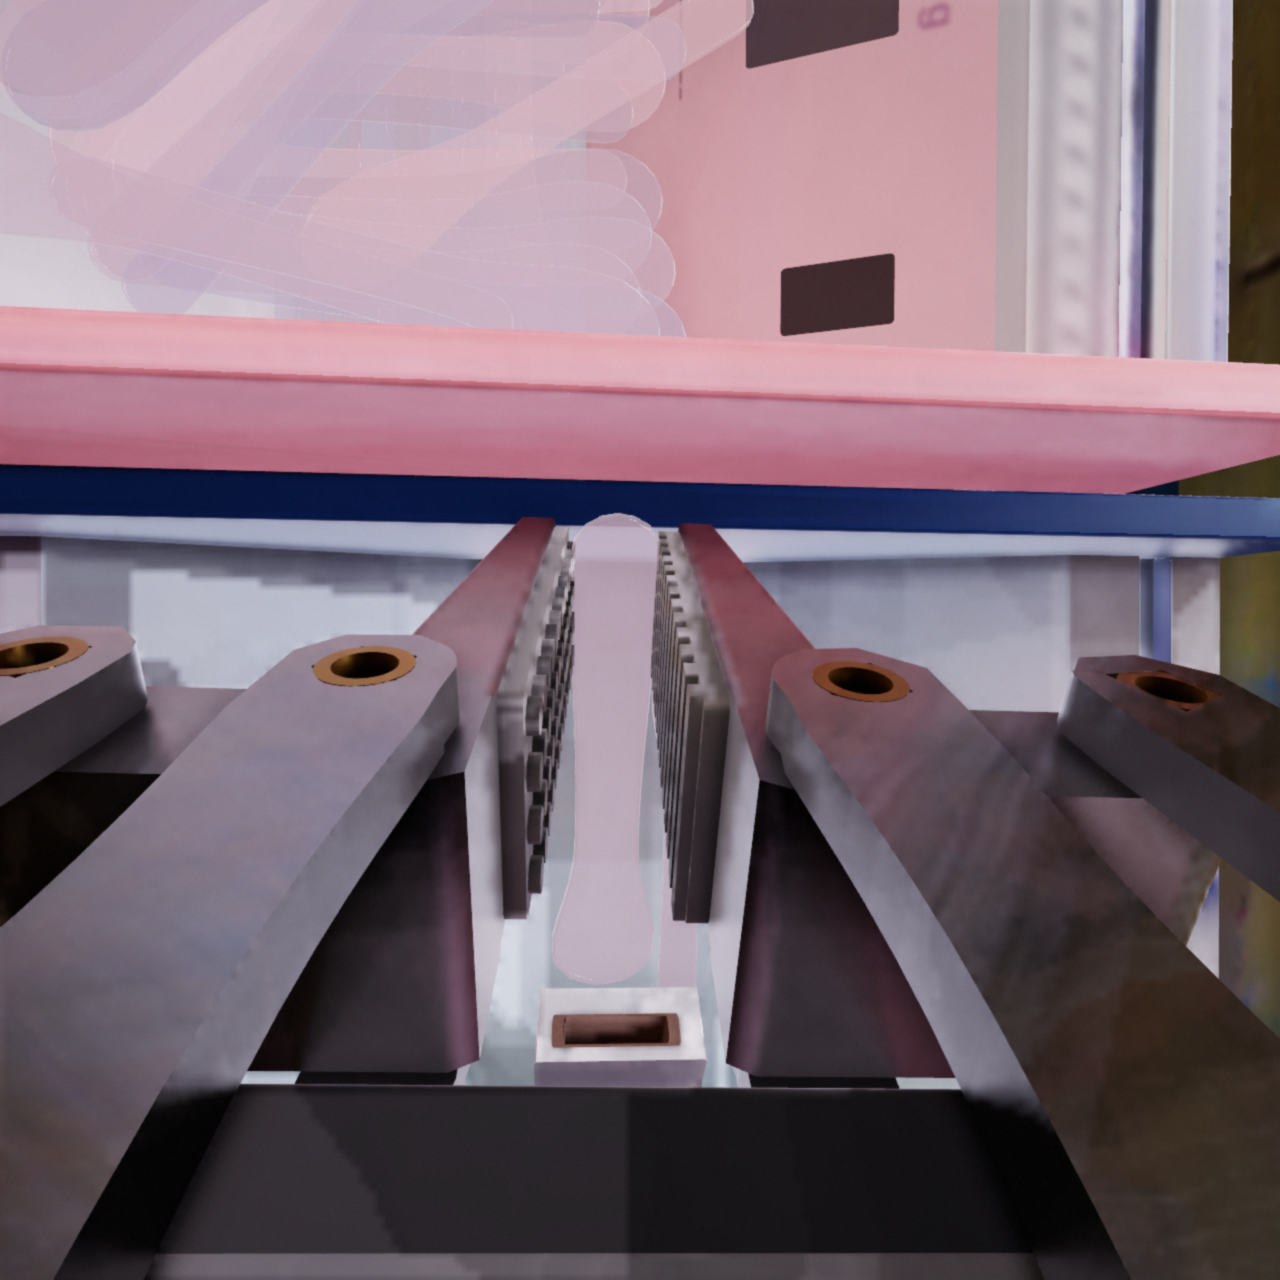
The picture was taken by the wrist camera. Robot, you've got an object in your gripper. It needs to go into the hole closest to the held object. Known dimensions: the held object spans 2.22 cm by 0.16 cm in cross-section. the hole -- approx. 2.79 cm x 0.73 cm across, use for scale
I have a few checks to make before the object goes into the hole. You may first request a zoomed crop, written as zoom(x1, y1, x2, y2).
zoom(320, 550, 940, 1170)
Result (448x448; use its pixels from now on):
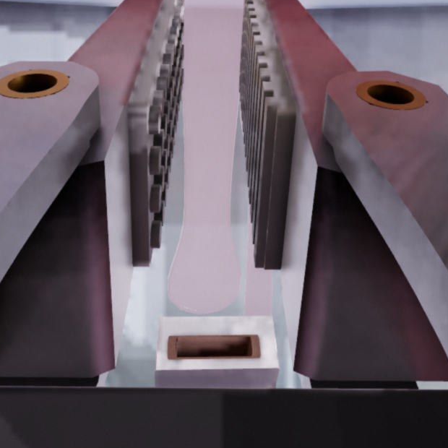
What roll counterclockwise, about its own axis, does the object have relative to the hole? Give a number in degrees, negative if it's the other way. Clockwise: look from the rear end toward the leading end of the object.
2
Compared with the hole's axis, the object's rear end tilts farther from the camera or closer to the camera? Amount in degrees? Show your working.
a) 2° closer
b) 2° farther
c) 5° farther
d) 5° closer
If it were straight, the object would be seen about 33° from end-on
It's seen about 28° from end-on
Its rear end leans 33 - 28 = 5° closer to the camera, so its leading end points farther from the camera
Final answer: d
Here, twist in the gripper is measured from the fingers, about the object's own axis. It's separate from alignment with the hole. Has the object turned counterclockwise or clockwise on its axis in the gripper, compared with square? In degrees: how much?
4° counterclockwise
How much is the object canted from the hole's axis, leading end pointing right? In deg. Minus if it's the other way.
1
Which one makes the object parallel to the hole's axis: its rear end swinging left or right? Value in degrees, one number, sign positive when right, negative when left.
1
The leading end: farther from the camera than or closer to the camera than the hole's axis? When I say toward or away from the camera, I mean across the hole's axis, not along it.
Closer
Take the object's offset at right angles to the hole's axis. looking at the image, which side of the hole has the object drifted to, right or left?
left
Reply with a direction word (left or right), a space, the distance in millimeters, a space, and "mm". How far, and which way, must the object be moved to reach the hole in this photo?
right 4.6 mm
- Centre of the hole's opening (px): [214, 346]
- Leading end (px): [203, 311]
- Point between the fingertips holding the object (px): [213, 40]
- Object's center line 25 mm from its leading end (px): [205, 268]
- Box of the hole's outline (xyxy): [175, 336, 252, 357]
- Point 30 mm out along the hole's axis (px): [218, 296]
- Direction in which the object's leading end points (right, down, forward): [-0.05, 0.79, 0.61]
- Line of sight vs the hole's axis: 30°
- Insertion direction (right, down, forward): [-0.07, 0.84, 0.54]
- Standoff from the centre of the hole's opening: 32.5 mm
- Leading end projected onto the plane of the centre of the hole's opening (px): [199, 366]
